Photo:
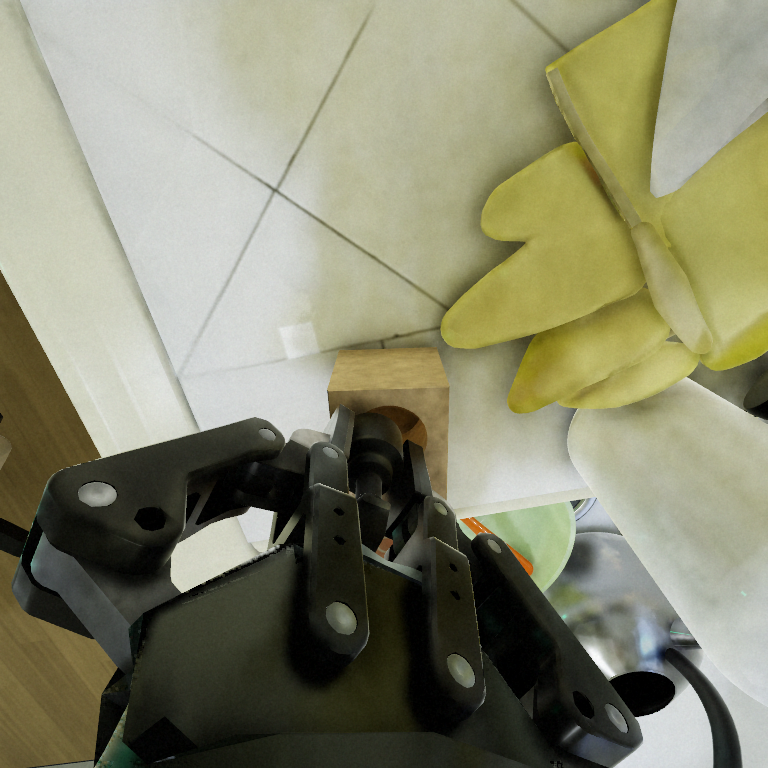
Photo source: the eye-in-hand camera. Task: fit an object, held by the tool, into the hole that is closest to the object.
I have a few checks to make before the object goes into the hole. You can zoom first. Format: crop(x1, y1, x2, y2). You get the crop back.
crop(290, 370, 540, 620)
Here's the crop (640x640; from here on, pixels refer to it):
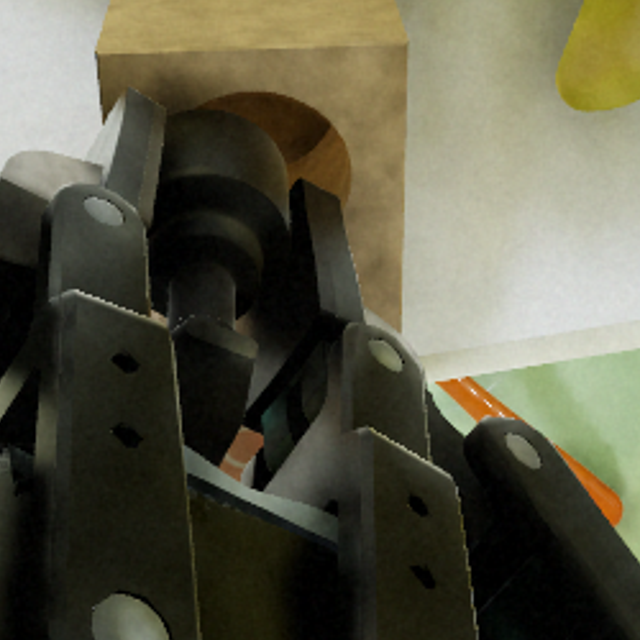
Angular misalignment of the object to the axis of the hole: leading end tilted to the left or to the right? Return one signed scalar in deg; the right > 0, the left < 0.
-0.1
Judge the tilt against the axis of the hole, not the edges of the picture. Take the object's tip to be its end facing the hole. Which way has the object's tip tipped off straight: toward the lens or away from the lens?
Away from the lens, by 2.9°.
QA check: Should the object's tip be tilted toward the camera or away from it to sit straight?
The tip should be tilted 2.9° toward the camera.
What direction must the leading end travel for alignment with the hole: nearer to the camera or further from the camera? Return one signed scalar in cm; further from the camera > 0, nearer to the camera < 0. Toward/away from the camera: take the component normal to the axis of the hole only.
0.1
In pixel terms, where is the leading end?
(205, 181)
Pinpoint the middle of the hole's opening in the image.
(253, 178)
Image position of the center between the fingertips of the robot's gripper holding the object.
(207, 188)
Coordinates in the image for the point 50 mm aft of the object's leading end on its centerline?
(192, 377)
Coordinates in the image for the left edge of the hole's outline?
(155, 175)
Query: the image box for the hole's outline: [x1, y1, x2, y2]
[156, 91, 351, 258]
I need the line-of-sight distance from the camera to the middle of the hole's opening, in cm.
18.4 cm
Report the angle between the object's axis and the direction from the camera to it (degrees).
28.1 deg
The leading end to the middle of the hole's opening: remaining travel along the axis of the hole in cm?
0.2 cm
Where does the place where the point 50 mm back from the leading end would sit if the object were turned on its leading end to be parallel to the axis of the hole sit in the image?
(191, 394)
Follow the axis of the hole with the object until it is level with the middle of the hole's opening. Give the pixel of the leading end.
(205, 174)
